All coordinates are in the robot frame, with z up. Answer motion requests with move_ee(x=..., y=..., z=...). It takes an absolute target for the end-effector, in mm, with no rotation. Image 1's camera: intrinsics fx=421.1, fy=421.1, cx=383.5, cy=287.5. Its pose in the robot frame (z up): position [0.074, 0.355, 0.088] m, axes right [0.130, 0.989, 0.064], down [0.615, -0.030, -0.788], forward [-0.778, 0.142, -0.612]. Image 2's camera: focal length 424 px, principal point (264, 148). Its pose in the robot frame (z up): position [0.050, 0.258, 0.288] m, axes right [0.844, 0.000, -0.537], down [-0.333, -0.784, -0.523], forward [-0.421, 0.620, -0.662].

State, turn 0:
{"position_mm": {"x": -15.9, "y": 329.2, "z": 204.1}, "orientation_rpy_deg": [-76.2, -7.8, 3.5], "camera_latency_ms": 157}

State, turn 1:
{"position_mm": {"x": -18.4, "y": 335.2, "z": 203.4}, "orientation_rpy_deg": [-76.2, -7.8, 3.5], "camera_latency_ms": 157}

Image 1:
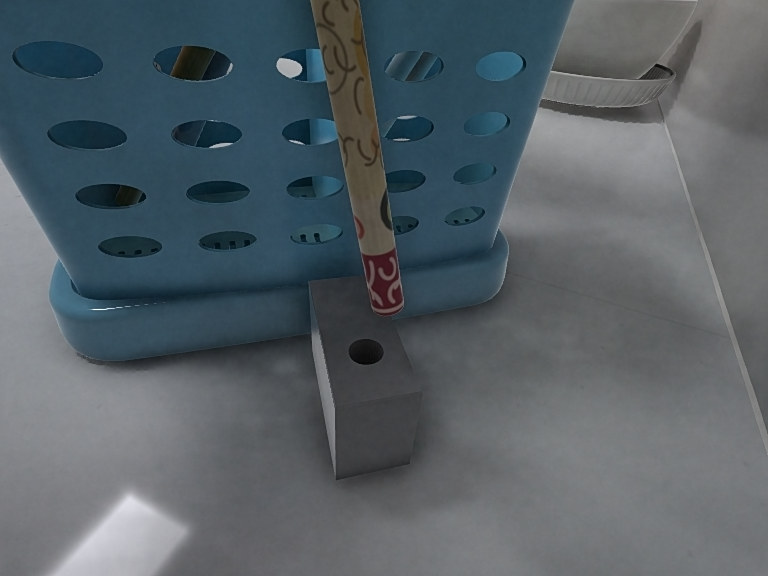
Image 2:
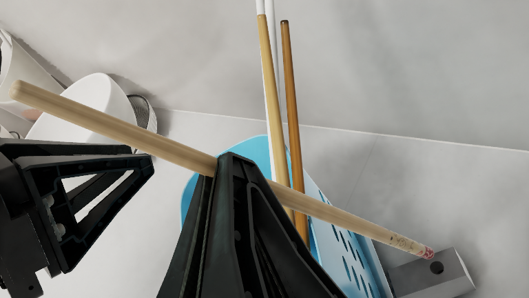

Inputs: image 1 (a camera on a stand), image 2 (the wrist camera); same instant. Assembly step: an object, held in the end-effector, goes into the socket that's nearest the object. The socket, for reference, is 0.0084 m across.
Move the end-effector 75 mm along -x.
move_ee(x=-93.4, y=335.2, z=203.4)

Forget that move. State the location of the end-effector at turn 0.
{"x": -15.9, "y": 329.2, "z": 204.1}

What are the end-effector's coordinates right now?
{"x": -18.4, "y": 335.2, "z": 203.4}

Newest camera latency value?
157 ms
